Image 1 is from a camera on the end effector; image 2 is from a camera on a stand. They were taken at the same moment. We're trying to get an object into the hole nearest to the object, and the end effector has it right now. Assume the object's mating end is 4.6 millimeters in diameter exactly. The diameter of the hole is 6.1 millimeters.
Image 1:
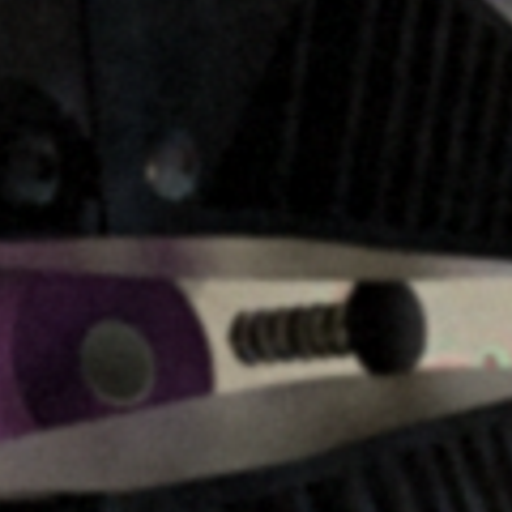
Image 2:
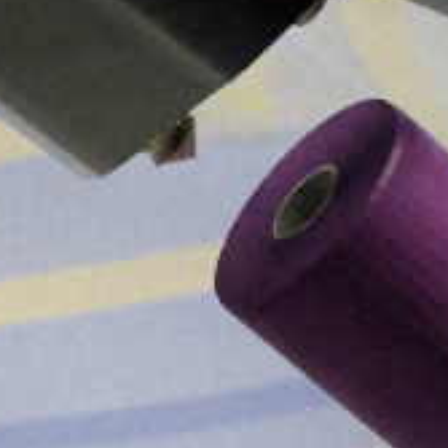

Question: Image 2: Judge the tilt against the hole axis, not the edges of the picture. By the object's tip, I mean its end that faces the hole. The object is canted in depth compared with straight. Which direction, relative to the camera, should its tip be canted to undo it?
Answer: Away from the camera
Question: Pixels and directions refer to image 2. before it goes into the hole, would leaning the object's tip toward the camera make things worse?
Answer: yes
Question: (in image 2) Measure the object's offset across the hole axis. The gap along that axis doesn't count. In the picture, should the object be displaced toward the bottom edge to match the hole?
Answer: No
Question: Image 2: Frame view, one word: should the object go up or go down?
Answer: up
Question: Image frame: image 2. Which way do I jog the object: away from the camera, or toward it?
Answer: toward
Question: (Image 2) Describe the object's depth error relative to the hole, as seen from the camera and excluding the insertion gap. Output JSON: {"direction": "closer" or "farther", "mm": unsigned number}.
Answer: {"direction": "farther", "mm": 1.4}
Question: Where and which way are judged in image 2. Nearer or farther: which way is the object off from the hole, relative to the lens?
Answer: Farther
